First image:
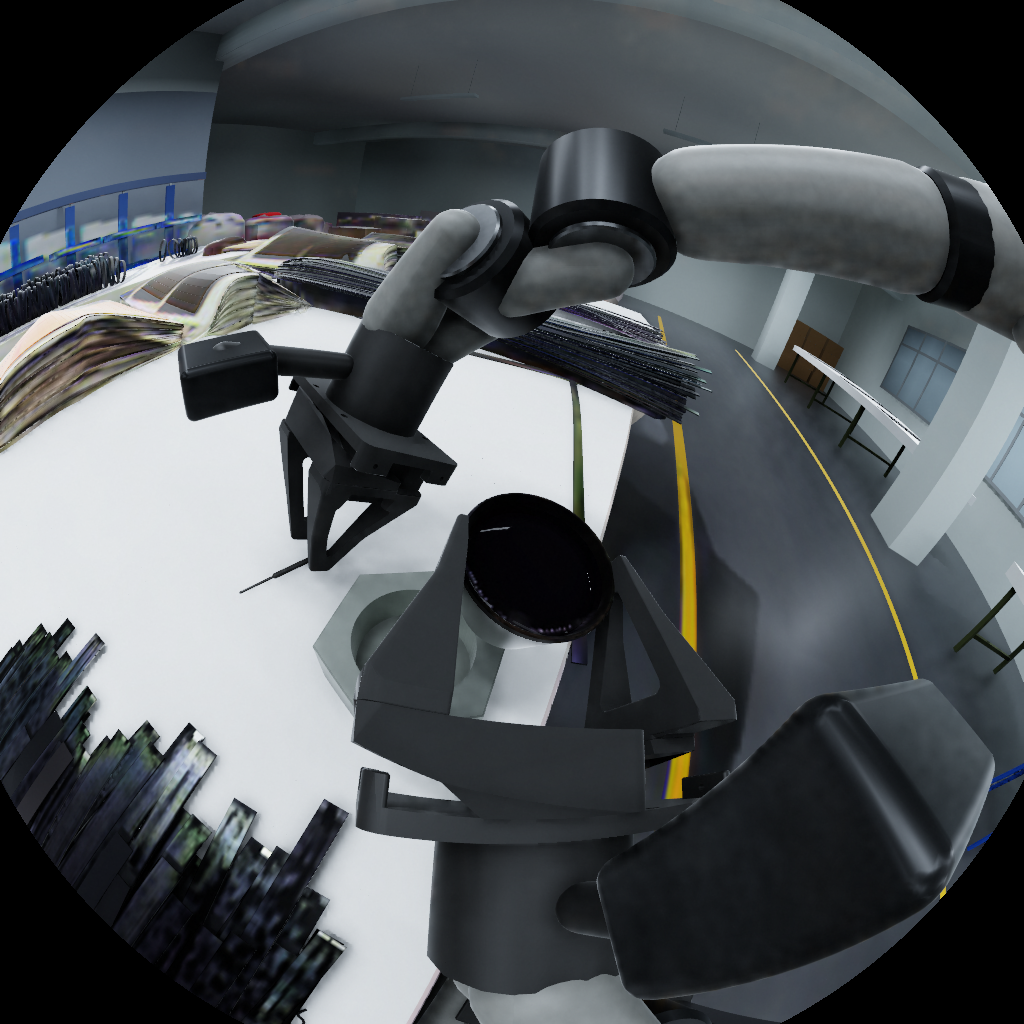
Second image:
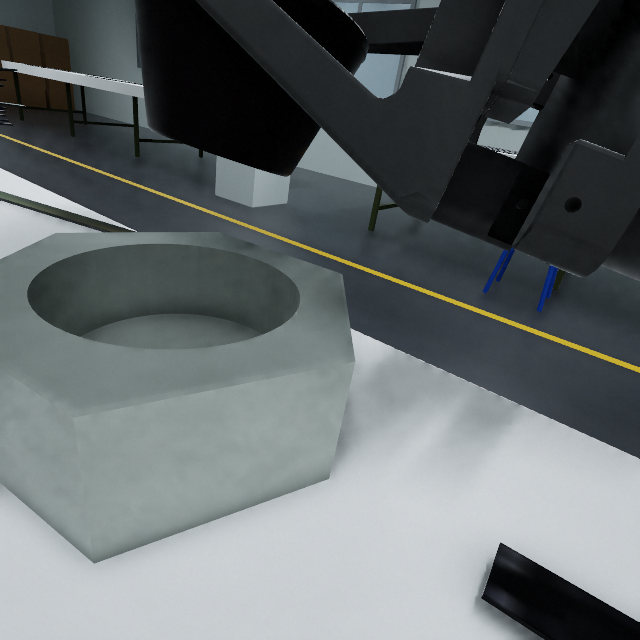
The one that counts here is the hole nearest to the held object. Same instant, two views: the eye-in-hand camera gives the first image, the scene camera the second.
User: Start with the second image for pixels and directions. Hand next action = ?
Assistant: Tilt the held object's back end 11° left and 4° toward the camera, pivoting on its lower end. Move the held object 11.1 mm left and 39.4 mm toward the camera. Then guide it straight in.
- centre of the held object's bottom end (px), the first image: (505, 604)
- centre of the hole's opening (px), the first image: (413, 640)
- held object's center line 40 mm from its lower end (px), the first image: (541, 559)
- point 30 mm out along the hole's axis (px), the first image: (415, 605)
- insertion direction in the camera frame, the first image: [-0.21, 0.74, 0.64]
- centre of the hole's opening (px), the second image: (177, 283)
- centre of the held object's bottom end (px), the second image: (222, 153)
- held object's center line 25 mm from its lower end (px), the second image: (243, 66)
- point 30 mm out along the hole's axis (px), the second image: (177, 157)
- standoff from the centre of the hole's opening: 27.2 mm
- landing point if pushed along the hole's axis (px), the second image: (218, 239)
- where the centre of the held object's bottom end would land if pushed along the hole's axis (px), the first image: (494, 635)

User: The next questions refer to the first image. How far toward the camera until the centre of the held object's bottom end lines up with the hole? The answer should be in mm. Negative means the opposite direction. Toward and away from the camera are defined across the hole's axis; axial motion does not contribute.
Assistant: 12.7

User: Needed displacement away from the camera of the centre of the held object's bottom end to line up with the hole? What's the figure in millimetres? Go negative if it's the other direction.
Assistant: -12.7
